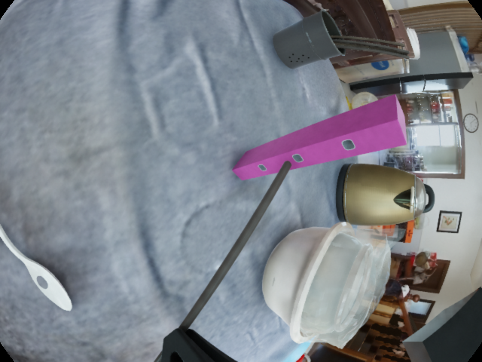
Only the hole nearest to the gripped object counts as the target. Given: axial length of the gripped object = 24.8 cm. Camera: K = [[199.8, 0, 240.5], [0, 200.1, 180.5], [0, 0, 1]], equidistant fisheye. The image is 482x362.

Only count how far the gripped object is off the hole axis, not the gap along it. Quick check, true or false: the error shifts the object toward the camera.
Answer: False
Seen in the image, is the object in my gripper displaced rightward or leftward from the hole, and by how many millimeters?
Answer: Leftward, 4.5 mm
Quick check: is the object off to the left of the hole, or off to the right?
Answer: It's off to the left.
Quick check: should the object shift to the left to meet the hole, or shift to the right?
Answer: It should shift to the right.
